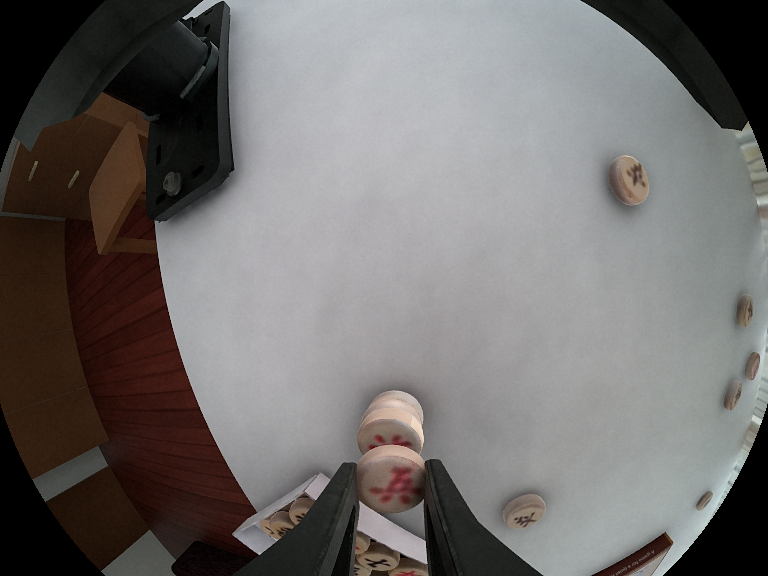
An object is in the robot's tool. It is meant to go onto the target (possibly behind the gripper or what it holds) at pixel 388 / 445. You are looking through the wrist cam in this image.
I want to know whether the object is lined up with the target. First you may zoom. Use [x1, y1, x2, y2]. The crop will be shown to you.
[330, 370, 480, 520]
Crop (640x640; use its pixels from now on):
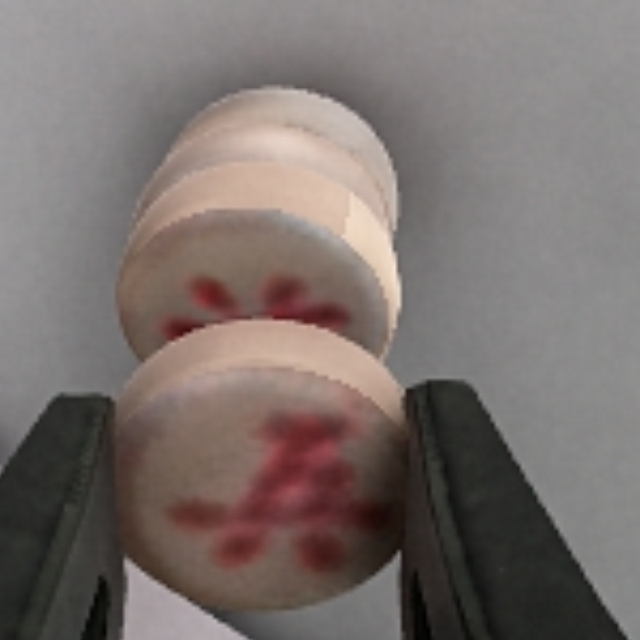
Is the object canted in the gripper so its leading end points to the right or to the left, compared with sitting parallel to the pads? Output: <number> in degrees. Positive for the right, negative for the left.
0
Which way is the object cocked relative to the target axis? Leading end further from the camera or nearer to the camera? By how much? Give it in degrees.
further, 12 degrees
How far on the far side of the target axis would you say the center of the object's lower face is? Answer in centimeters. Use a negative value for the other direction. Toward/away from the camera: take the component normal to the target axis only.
0.5
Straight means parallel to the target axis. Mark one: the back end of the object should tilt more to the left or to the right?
left
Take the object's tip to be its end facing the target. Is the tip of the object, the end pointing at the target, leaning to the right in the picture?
No
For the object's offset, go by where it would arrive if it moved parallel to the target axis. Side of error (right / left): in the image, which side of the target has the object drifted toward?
Right
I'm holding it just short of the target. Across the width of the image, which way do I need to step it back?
To the left.
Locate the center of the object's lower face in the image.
[262, 441]
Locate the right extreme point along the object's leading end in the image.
[411, 458]
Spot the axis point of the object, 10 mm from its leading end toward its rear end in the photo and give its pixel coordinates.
[260, 501]
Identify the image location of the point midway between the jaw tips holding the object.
[262, 431]
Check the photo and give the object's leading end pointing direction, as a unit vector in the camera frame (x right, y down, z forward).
[0.04, 0.14, 0.99]
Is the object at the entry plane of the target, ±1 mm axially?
no
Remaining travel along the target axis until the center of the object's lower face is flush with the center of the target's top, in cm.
1.1 cm
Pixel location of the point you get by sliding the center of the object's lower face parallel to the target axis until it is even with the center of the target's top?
[275, 371]
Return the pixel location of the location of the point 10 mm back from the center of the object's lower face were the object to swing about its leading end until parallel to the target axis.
[247, 518]
